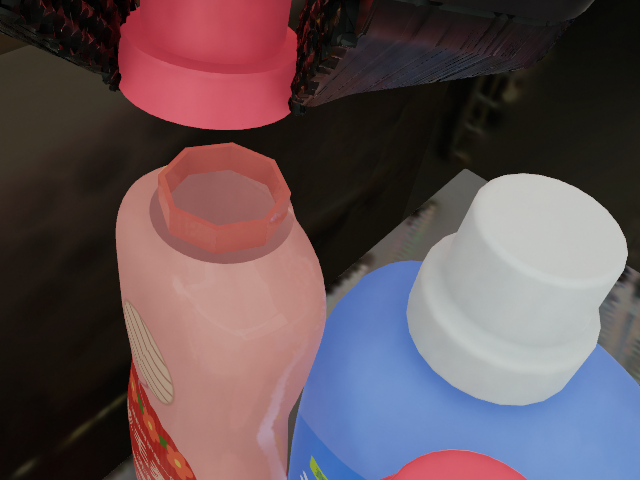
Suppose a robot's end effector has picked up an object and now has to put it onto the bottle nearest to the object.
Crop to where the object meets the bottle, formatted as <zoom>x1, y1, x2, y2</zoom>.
<zoom>50, 0, 370, 320</zoom>
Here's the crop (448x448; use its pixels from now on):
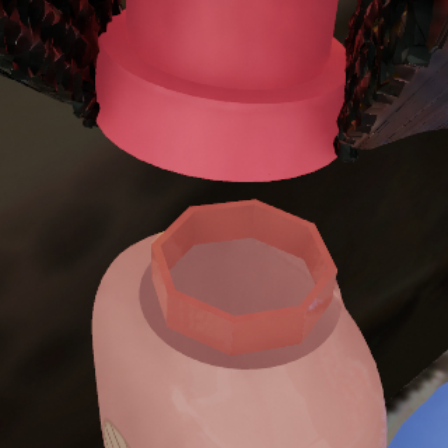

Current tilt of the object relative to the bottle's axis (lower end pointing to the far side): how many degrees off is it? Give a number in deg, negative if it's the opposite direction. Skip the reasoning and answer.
-7.3

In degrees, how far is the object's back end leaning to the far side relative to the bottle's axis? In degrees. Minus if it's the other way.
+7.3

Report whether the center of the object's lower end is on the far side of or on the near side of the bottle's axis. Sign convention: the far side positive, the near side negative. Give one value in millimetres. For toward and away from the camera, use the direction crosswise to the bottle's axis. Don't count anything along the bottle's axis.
+0.5
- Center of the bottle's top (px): (244,256)
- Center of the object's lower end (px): (224,116)
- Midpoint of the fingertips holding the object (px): (229,91)
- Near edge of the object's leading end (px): (218,180)
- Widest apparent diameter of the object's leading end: 255 px
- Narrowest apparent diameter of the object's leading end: 115 px
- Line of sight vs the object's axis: 63.4°
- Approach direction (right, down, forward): [-0.16, 0.68, 0.71]
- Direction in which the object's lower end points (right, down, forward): [-0.17, 0.77, 0.62]
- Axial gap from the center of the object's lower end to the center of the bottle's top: 26.5 mm
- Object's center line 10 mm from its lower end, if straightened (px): (227,55)
